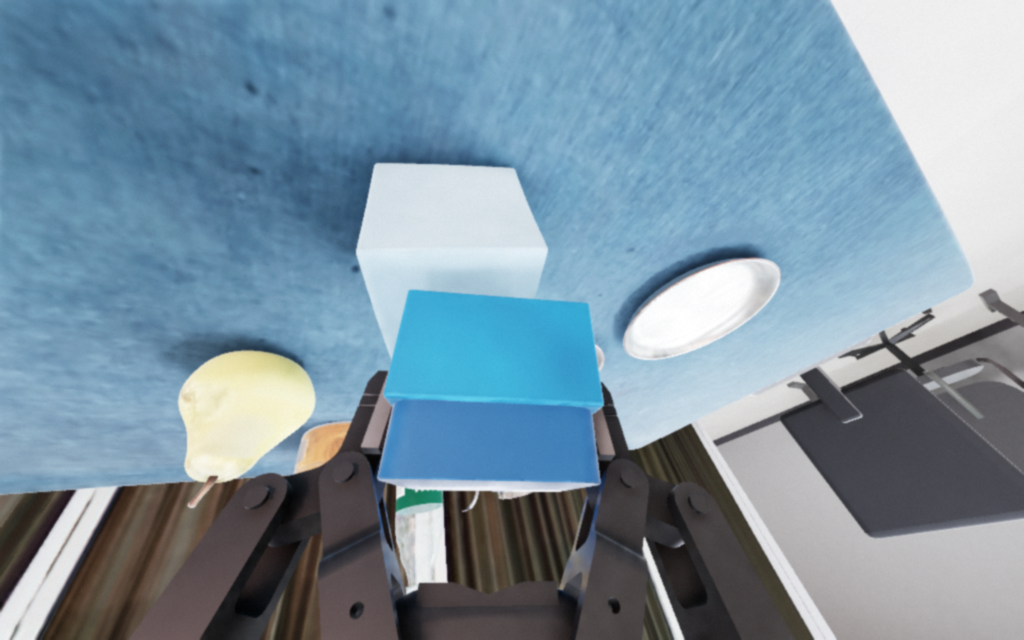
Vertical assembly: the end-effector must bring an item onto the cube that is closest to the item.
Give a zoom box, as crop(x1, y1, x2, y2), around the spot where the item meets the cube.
crop(250, 190, 690, 630)
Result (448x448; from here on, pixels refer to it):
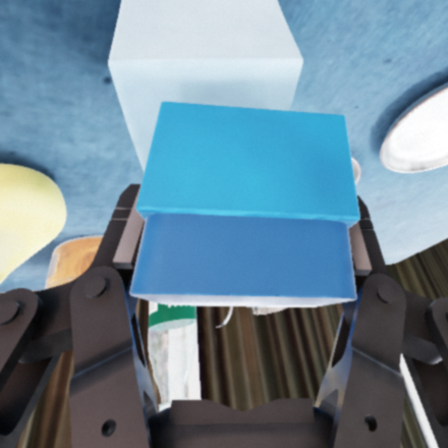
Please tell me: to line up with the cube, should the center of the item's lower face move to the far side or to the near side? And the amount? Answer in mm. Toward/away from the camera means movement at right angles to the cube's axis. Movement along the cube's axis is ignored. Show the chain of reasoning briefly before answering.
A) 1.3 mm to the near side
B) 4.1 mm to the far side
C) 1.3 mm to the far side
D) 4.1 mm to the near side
Leading end at (249, 151), cube at (212, 129)
Gap along the axis ≈ 11.7 mm
Pushed straight on, it lands at (245, 130)
Its miss has a component of 6.0 px to the far side
Scale that way ≈ 1.47 px/mm
Offset = 6.0 / 1.47 = 4.1 mm
=> D
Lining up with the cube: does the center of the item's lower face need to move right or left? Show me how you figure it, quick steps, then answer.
Leading end at (249, 151), cube at (212, 129)
Gap along the axis ≈ 11.7 mm
Pushed straight on, it lands at (245, 130)
Its miss has a component of 32.9 px right
Scale that way ≈ 2.32 px/mm
Offset = 32.9 / 2.32 = 14.2 mm
=> Left
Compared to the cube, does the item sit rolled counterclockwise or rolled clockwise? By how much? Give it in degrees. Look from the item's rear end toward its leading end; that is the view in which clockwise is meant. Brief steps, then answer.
Across its leading end, its midline runs from (173, 146) to (322, 156)
Matched to the cube, that would run from (173, 145) to (321, 157)
So it's rolled about 2° counterclockwise
=> 2° counterclockwise
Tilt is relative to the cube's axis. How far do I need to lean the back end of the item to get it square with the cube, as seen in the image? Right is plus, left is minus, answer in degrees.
12°
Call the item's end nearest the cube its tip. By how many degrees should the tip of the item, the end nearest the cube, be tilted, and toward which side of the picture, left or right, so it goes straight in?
12° to the left
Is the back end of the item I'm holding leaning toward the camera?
No.
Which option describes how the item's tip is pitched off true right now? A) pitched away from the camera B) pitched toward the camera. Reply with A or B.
B
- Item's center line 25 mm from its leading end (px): (247, 210)
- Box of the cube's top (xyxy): [106, 62, 302, 179]
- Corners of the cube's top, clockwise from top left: (106, 66), (302, 62), (275, 166), (144, 179)
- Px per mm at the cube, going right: 2.4
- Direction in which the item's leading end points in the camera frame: [0.01, -0.85, 0.53]
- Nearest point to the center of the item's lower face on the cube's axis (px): (214, 151)
